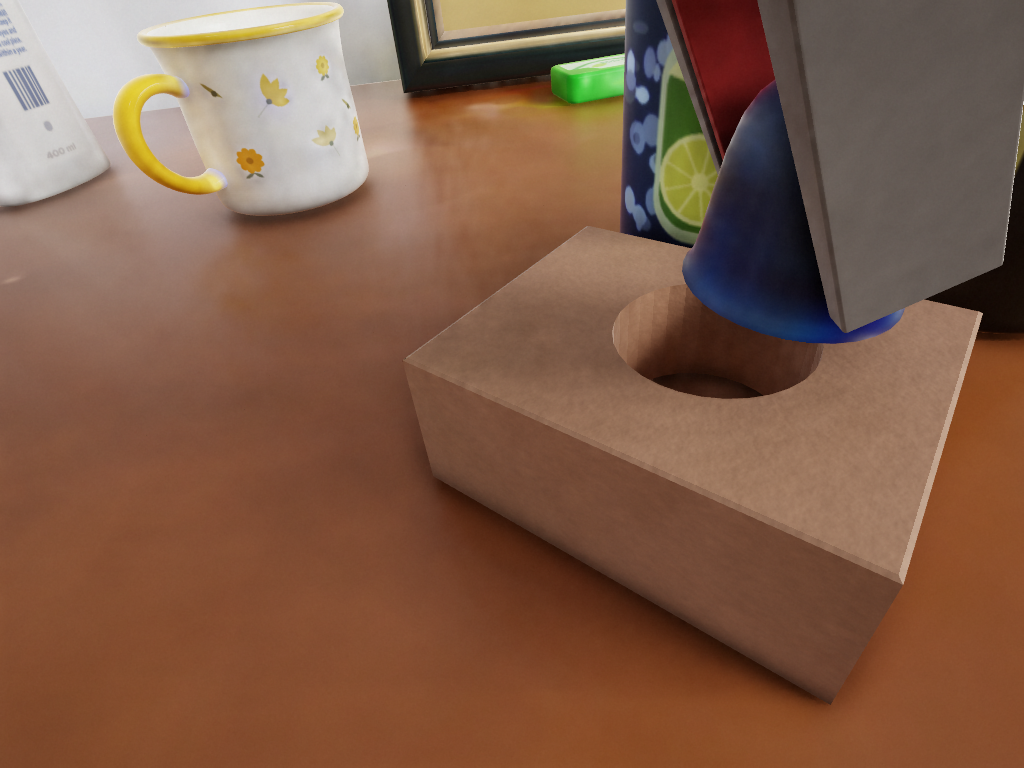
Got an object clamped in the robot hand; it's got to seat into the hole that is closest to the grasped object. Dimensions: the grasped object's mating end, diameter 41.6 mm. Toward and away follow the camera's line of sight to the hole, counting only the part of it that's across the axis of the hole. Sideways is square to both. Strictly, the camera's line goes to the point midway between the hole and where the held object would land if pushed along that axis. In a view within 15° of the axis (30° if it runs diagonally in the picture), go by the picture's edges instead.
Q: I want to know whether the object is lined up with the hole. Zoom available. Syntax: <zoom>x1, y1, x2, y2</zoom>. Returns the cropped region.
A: <zoom>444, 80, 1024, 660</zoom>
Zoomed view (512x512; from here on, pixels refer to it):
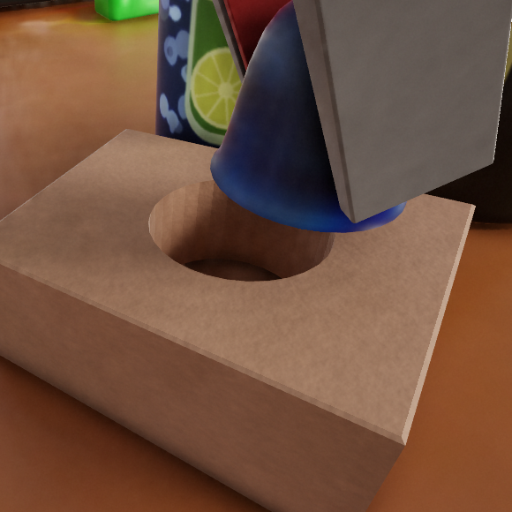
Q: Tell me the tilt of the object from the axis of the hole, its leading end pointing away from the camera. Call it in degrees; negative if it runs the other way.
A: 1
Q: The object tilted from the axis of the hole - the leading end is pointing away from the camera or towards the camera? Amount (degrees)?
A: away, 1 deg
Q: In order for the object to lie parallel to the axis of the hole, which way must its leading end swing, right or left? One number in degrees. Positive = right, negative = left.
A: 5
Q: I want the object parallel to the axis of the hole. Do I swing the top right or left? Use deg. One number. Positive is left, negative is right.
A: 5
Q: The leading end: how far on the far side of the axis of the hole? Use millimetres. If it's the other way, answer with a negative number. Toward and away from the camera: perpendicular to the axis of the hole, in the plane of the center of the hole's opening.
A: -3
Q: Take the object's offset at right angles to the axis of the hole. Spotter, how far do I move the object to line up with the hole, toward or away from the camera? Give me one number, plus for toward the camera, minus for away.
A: -3 mm
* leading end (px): (304, 175)
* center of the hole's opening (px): (237, 223)
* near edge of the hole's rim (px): (223, 278)
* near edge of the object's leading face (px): (297, 228)
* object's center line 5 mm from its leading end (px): (311, 156)
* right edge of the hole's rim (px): (335, 237)
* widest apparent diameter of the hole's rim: 186 px
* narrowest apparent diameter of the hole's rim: 101 px
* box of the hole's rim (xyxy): [149, 179, 334, 281]
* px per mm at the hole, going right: 4.0
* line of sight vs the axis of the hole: 56 deg
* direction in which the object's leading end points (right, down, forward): [0.01, 0.74, 0.68]
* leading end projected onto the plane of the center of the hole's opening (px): (289, 237)
